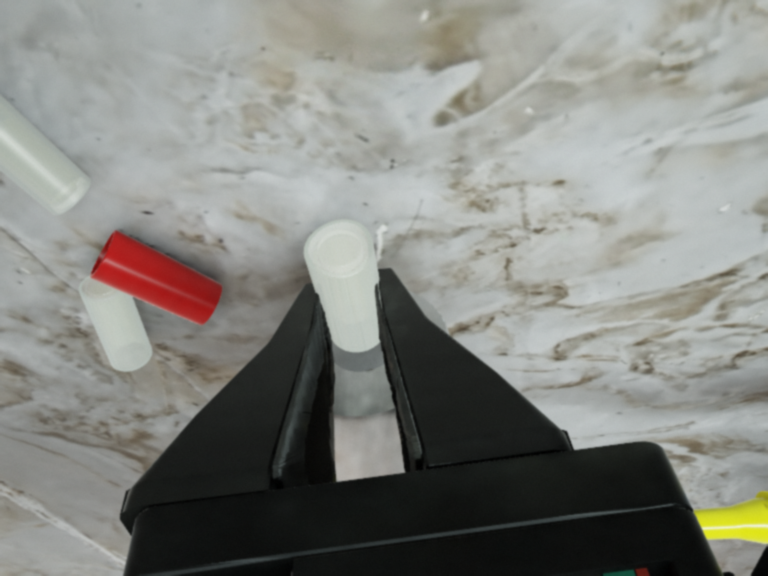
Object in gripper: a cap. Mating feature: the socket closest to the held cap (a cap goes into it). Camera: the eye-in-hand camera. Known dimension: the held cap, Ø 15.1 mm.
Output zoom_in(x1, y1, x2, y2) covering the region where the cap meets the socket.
zoom_in(280, 170, 550, 440)
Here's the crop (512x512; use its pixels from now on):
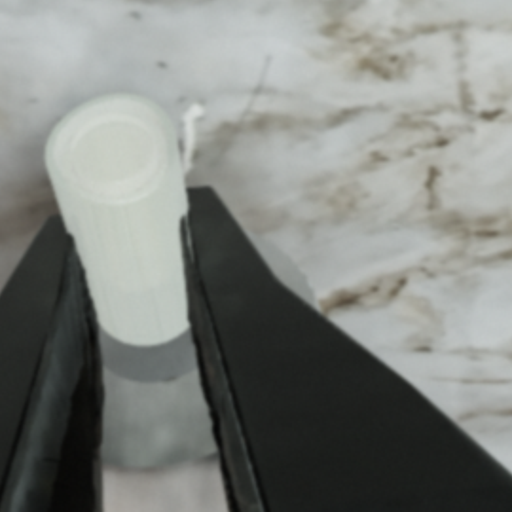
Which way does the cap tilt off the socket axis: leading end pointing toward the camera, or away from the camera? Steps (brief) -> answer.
Leading end at [147, 295]
30 mm back along its center line: [119, 177]
If it were straight, that would be at [107, 126]
The difference has a component of 45.1 px toward the camera
At about 5.56 px/mm, that's 45.1 / 5.56 = 8.1 mm
Its rear end leans asin(8.1 / 30) = 16° that way, so its leading end points away from the camera
Final answer: Away
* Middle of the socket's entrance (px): [157, 331]
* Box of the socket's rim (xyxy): [93, 283, 221, 382]
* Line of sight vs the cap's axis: 27°
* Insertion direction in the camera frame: [0.13, 0.71, 0.70]
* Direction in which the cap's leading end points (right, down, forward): [0.07, 0.50, 0.86]
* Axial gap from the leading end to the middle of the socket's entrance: 7.6 mm
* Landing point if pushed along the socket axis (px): [155, 331]
